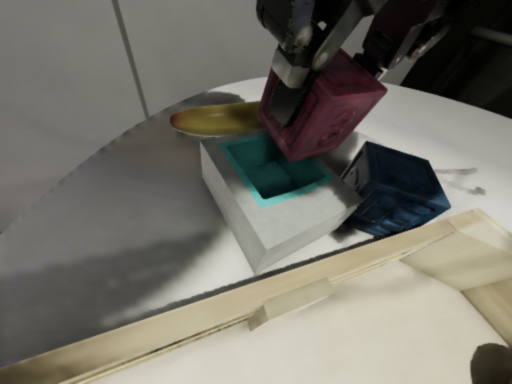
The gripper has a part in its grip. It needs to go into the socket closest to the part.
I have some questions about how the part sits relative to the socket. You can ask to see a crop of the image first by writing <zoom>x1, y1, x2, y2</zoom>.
<zoom>140, 10, 410, 280</zoom>
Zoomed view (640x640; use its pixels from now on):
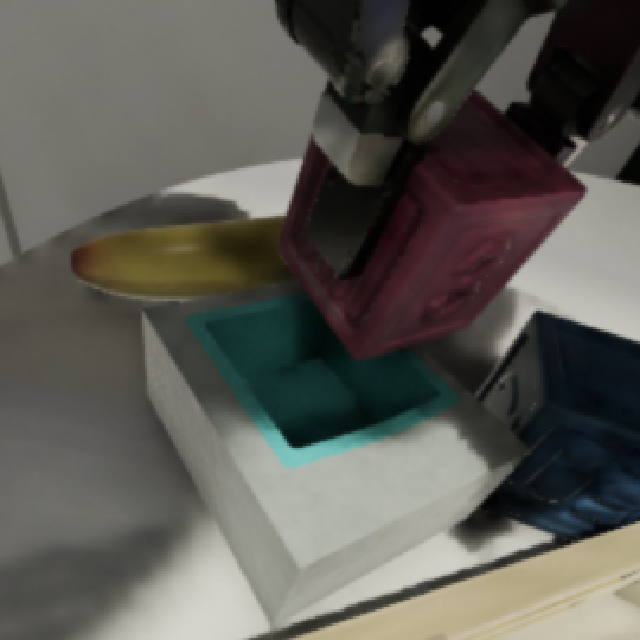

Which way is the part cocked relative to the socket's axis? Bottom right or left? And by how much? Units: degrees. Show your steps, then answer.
Bottom at (371, 290)
50 mm back along its center line: (455, 144)
If it were straight, that would be at (431, 127)
The difference has a component of 27.8 px right
At about 3.82 px/mm, that's 27.8 / 3.82 = 7.3 mm
Its upper end leans asin(7.3 / 50) = 8° that way, so its bottom points left
=> 8° left

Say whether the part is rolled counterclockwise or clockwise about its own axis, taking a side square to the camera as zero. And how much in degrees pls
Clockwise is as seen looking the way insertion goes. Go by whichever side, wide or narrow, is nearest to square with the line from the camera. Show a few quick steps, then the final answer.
Across its bottom, its midline runs from (333, 240) to (414, 346)
Square to the camera, that would run from (306, 254) to (437, 327)
So it's rolled about 35° clockwise
=> 35° clockwise

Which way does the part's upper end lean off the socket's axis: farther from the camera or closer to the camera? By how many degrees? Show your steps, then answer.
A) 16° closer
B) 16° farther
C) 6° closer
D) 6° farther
If it were straight, the part would be seen about 61° from end-on
It's seen about 55° from end-on
Its upper end leans 61 - 55 = 6° closer to the camera, so its bottom points farther from the camera
=> C

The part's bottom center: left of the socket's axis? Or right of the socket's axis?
right

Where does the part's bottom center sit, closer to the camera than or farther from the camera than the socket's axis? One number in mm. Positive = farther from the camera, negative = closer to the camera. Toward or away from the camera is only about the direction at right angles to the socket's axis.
32.8

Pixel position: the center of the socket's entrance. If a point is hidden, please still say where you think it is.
(321, 359)

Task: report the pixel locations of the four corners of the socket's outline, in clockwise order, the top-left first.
(202, 322), (340, 294), (445, 397), (295, 454)

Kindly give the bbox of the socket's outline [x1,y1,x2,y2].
[202, 294, 445, 454]

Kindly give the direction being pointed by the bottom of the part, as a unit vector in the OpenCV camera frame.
[-0.26, 0.50, 0.83]

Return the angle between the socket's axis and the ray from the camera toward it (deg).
52

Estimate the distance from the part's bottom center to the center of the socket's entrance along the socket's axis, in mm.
9.7

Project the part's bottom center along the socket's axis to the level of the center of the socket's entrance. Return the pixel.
(363, 313)

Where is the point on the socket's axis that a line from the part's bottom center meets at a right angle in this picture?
(329, 335)
